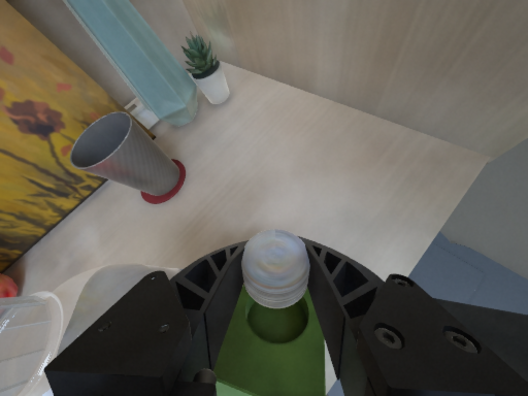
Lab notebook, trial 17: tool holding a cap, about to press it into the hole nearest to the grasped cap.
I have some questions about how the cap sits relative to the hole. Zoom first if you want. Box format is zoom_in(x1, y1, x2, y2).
zoom_in(200, 230, 360, 390)
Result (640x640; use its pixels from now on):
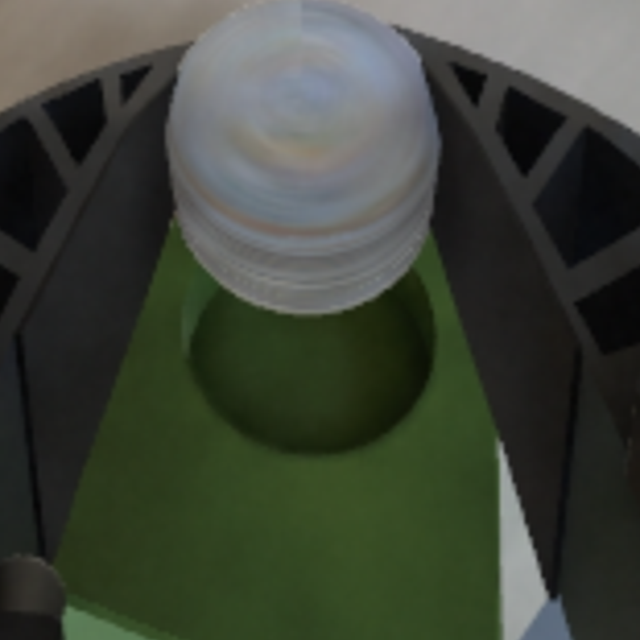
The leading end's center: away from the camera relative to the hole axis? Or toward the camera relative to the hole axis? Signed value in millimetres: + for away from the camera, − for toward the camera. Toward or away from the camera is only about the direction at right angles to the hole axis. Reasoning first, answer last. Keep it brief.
Leading end at (302, 171), hole at (307, 311)
Gap along the axis ≈ 33.3 mm
Pushed straight in, it lands at (304, 315)
Its miss has a component of 3.2 px toward the camera
Scale that way ≈ 5.44 px/mm
Offset = 3.2 / 5.44 = 0.6 mm
Final answer: -0.6
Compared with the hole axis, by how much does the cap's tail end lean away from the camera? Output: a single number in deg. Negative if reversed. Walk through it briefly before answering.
If it were straight, the cap would be seen about 45° from end-on
It's seen about 27° from end-on
Its tail end leans 45 - 27 = 18° toward the camera, so its leading end points away from the camera
Final answer: -18
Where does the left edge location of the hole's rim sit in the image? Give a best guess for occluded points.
(182, 308)
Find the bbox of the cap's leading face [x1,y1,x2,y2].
[173, 62, 435, 316]
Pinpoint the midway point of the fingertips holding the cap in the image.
(301, 63)
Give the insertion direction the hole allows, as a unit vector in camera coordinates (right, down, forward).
[0.04, 0.92, 0.38]
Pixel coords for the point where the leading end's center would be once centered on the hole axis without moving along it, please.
(305, 168)
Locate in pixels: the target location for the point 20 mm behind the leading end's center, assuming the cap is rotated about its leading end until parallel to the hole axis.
(301, 68)
